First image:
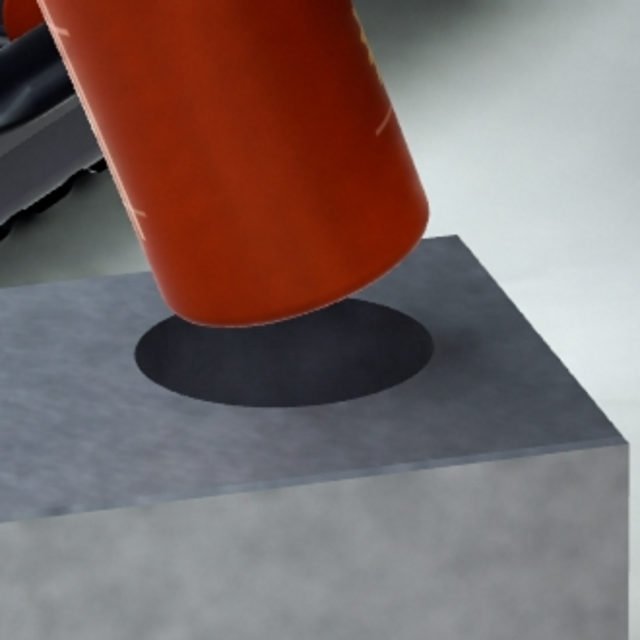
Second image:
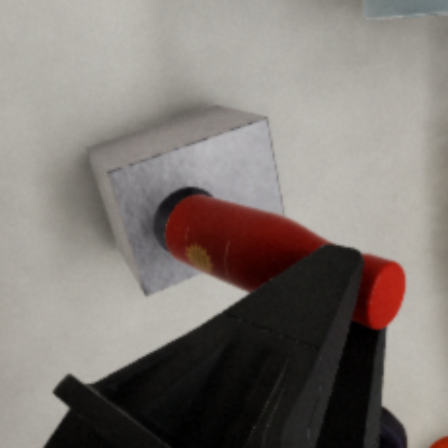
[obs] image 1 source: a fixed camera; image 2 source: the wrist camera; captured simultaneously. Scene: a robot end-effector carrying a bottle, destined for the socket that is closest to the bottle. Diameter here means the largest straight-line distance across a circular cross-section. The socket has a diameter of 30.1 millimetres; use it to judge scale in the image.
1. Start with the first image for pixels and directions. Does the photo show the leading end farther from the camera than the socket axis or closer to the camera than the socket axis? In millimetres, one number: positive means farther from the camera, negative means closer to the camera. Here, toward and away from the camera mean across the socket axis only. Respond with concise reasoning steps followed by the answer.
The first image: leading end at (303,265), socket at (283,348)
The second image: leading end at (190,228), socket at (187,221)
Let g be the gap along the axis, d the offset away from the first image's camera, and s the offset to the right in the first image
s ≈ 2.2 mm
In the first image it looks 8.2 mm out along the axis: 0.92 g + 0.38 d = 8.2
In the second image it looks 1.1 mm across the axis (down is positive): 0.68 d + 0.73 s = 1.1
Solving: g = 9.2 mm, d = -0.7 mm
Answer: -0.7
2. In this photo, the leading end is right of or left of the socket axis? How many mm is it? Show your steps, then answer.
Leading end at (303,265), socket at (283,348)
Gap along the axis ≈ 9.2 mm
Pushed straight in, it lands at (306,351)
Its miss has a component of 22.1 px right
Scale that way ≈ 9.95 px/mm
Offset = 22.1 / 9.95 = 2.2 mm
Answer: Right, 2.2 mm
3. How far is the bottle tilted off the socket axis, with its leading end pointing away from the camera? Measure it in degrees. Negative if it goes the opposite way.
3
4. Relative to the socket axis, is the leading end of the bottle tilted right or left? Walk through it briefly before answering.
Leading end at (303,265)
20 mm back along its center line: (234,91)
If it were straight, that would be at (298,75)
The difference has a component of 64.5 px left
At about 10.23 px/mm, that's 64.5 / 10.23 = 6.3 mm
Its rear end leans asin(6.3 / 20) = 18° that way, so its leading end points right
Answer: Right
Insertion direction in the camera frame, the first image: [0.06, 0.92, 0.39]
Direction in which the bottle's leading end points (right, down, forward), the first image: [0.37, 0.84, 0.40]
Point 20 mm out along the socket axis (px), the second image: (206,239)
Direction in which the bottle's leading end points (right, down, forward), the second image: [-0.62, -0.14, 0.77]
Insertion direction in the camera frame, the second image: [-0.34, -0.24, 0.91]
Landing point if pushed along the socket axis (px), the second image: (182,220)
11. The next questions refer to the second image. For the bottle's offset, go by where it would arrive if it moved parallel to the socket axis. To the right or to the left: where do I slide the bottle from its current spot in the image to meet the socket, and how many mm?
To the right, 2.2 mm
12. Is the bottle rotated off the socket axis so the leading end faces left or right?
Left
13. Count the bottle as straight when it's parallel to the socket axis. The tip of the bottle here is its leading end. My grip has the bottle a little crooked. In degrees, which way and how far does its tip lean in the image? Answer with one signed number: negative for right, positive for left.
18°
